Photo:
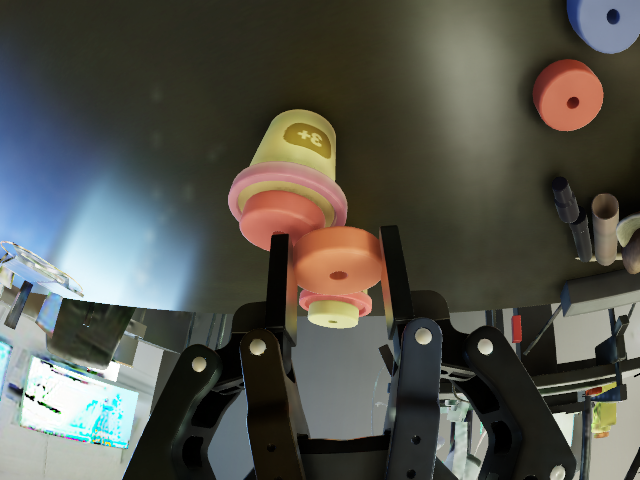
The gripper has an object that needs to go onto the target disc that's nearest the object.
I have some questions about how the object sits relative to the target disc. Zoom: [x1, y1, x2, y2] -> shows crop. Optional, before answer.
[150, 50, 490, 390]
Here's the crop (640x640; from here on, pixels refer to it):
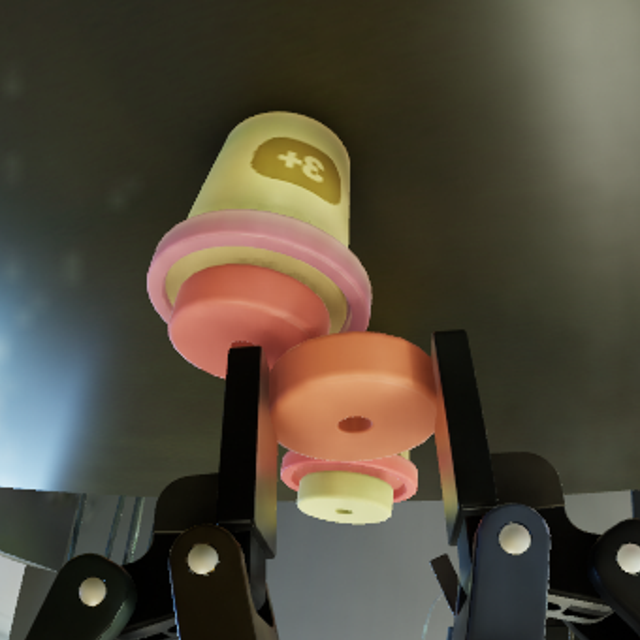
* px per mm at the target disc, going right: 4.4
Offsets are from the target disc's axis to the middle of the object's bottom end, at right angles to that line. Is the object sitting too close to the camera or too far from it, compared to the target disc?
Too close
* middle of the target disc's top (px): [244, 350]
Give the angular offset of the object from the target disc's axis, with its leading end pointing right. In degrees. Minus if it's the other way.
-7
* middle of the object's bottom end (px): [352, 381]
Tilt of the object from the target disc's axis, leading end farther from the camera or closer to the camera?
farther
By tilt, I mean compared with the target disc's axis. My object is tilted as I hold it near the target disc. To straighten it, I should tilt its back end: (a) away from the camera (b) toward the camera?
a
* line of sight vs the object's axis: 57°
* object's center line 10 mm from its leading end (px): [354, 421]
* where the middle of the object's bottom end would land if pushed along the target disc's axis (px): [355, 357]
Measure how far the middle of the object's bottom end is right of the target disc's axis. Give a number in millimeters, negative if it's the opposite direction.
24.7
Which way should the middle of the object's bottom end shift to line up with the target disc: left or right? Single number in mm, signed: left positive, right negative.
24.7
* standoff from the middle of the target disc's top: 6.0 mm
